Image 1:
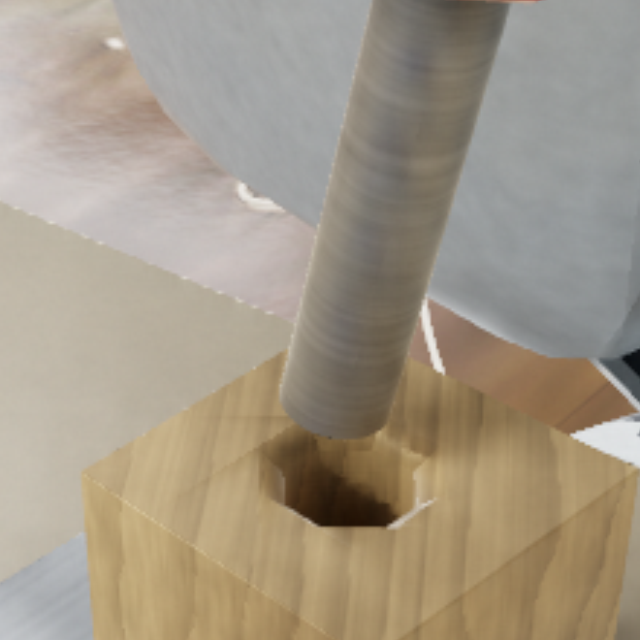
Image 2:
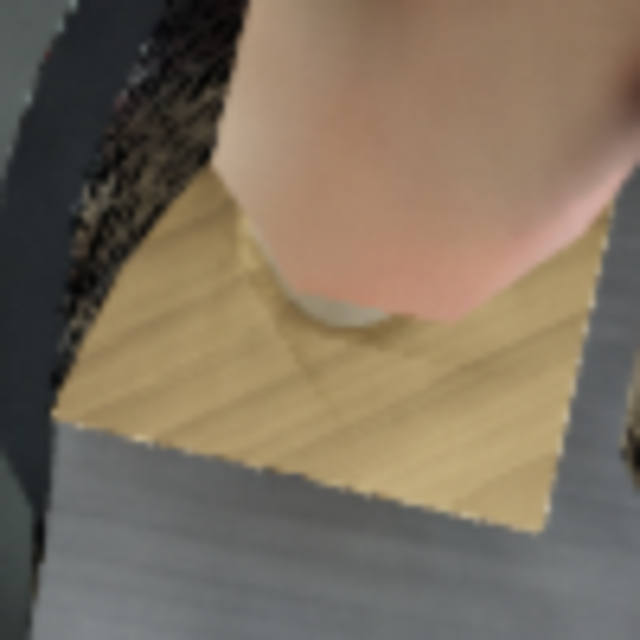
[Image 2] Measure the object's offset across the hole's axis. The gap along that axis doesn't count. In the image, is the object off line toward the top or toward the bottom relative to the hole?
Toward the bottom
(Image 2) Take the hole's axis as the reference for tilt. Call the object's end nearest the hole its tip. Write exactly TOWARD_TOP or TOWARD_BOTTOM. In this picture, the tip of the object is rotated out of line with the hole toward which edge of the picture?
TOWARD_BOTTOM
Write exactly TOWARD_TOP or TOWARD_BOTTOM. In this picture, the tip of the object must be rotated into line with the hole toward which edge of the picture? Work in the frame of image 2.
TOWARD_TOP
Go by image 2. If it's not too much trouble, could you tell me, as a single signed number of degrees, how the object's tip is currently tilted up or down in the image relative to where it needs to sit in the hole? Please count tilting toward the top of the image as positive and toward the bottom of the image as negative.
-10.5°
